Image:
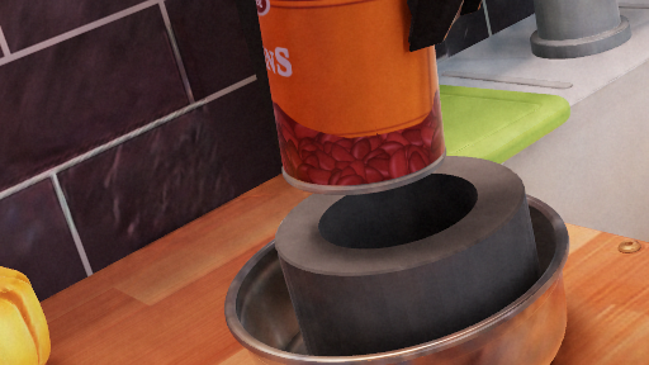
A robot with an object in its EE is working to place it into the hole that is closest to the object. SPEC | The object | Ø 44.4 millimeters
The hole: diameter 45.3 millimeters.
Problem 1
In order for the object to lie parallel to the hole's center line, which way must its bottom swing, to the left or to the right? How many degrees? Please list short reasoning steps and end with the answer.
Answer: Bottom at [364, 163]
30 mm back along its center line: [350, 55]
If it were straight, that would be at [338, 58]
The difference has a component of 12.3 px to the right
At about 3.87 px/mm, that's 12.3 / 3.87 = 3.2 mm
Its upper end leans asin(3.2 / 30) = 6° that way, so its bottom points to the left
Final answer: right, 6°
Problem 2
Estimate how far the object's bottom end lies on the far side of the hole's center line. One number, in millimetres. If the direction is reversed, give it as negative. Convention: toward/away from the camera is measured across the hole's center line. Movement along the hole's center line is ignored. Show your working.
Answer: Bottom at [364, 163], hole at [397, 208]
Gap along the axis ≈ 17.2 mm
Pushed straight in, it lands at [378, 219]
Its miss has a component of 5.8 px nearer to the camera
Scale that way ≈ 1.49 px/mm
Offset = 5.8 / 1.49 = 3.9 mm
Final answer: -3.9
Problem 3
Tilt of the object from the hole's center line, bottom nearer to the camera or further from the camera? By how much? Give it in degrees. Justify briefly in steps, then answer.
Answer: If it were straight, the object would be seen about 69° from end-on
It's seen about 69° from end-on
Its upper end leans 69 - 69 = 0°
Final answer: 0°
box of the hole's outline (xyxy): [318, 173, 477, 248]
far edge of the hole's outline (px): [388, 178]
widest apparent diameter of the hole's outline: 163 px
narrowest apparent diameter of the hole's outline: 67 px
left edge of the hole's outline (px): [318, 228]
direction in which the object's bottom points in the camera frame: [0.14, 0.92, 0.37]
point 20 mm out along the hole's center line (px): [381, 143]
